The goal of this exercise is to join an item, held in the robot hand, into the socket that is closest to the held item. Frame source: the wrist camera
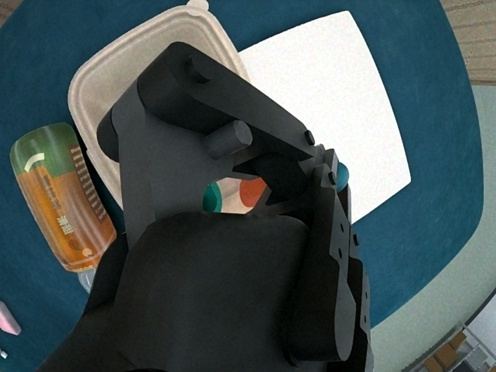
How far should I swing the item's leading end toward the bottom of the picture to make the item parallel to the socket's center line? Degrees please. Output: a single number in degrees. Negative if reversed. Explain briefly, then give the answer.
Leading end at (247, 191)
50 mm back along its center line: (328, 182)
If it were straight, that would be at (328, 174)
The difference has a component of 7.7 px toward the bottom of the picture
At about 1.9 px/mm, that's 7.7 / 1.9 = 4.1 mm
Its tail end leans asin(4.1 / 50) = 5° that way, so its leading end points toward the top of the picture
Final answer: 5

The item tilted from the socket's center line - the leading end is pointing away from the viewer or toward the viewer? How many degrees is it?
5° away

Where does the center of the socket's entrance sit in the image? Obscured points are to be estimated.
(207, 197)

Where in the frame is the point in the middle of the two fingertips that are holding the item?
(324, 179)

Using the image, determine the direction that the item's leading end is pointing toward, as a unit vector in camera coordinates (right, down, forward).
[-0.84, 0.11, 0.54]

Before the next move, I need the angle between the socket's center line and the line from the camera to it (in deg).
52

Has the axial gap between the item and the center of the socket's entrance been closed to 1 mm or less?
no

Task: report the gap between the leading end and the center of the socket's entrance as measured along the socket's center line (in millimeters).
31.0

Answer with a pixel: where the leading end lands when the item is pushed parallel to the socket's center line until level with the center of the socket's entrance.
(208, 200)
